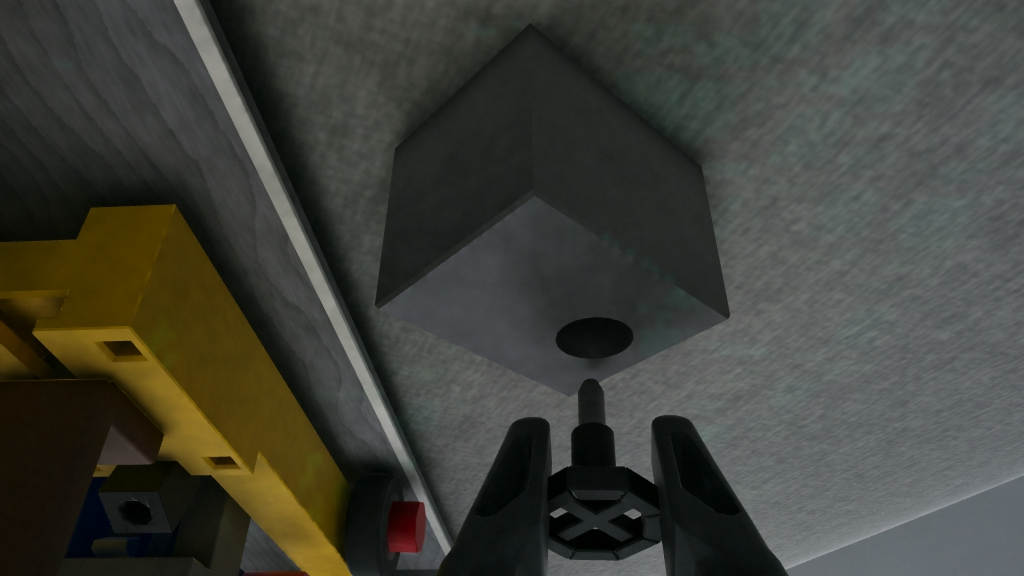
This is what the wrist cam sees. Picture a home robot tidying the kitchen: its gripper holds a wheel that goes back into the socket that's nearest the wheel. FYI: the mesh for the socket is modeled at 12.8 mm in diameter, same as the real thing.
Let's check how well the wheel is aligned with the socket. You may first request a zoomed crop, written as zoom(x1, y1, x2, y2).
zoom(500, 280, 790, 570)
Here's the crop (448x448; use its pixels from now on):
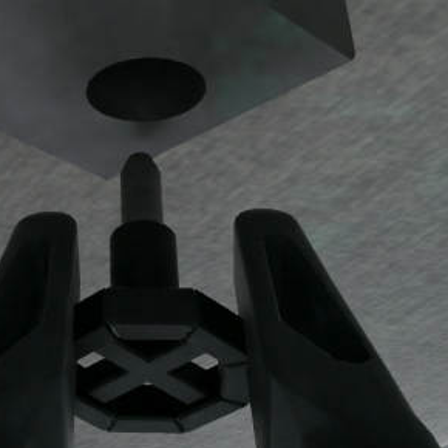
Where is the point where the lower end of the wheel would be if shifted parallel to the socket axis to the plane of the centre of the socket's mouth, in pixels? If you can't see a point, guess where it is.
(138, 137)
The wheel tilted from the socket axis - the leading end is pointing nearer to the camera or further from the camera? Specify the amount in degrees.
further, 11 degrees
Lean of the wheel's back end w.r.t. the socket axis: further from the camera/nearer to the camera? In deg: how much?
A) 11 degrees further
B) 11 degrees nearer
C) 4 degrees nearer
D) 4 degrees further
B
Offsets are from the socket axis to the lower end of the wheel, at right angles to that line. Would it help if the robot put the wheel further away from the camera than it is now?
No
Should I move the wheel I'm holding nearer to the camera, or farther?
I should move it nearer.
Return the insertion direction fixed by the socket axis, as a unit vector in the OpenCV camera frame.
[0.00, -0.81, 0.59]
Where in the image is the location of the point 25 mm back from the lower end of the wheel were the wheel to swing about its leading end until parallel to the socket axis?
(153, 378)
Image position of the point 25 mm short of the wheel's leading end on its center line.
(147, 355)
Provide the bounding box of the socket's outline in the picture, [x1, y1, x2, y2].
[85, 57, 206, 121]
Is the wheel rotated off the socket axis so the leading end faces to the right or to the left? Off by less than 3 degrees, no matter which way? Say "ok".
ok
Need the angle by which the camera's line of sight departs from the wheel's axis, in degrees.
50 degrees
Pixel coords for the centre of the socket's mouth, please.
(145, 90)
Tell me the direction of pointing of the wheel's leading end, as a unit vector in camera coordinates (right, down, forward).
[0.04, -0.68, 0.73]
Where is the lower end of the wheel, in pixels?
(139, 158)
